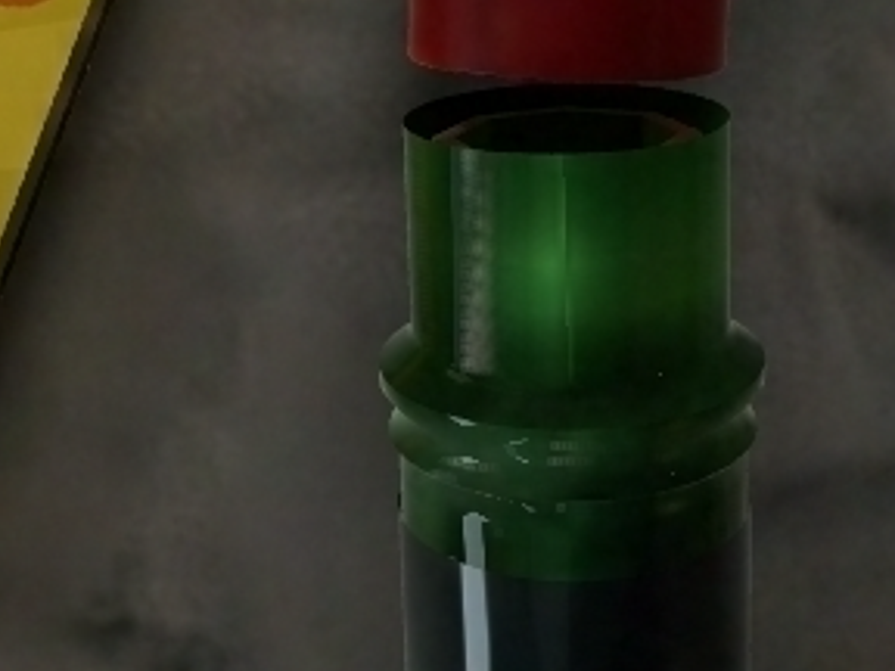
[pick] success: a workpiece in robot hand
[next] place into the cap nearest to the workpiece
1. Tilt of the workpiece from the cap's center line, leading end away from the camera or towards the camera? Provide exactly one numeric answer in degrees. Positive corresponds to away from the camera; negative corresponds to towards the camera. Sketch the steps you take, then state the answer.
Leading end at (565, 114)
30 mm back along its center line: (574, 520)
If it were straight, that would be at (551, 530)
The difference has a component of 10.6 px away from the camera
At about 5.77 px/mm, that's 10.6 / 5.77 = 1.8 mm
Its back end leans asin(1.8 / 30) = 3° that way, so its leading end points towards the camera
So: -3
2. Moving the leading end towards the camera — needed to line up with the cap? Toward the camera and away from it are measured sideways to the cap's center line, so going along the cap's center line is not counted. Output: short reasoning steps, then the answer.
Leading end at (565, 114), cap at (566, 60)
Gap along the axis ≈ 2.7 mm
Pushed straight in, it lands at (566, 76)
Its miss has a component of 16.0 px towards the camera
Scale that way ≈ 1.77 px/mm
Offset = 16.0 / 1.77 = 9.0 mm
So: no
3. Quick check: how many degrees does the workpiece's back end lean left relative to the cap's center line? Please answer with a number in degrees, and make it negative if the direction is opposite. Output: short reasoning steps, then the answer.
Leading end at (565, 114)
30 mm back along its center line: (574, 520)
If it were straight, that would be at (551, 530)
The difference has a component of 22.9 px right
At about 13.97 px/mm, that's 22.9 / 13.97 = 1.6 mm
Its back end leans asin(1.6 / 30) = 3° that way, so its leading end points left
So: -3
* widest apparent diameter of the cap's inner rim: 307 px
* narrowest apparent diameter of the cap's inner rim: 37 px
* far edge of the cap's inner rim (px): (567, 43)
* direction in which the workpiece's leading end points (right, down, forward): [-0.03, -0.98, -0.20]
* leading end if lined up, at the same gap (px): (565, 96)
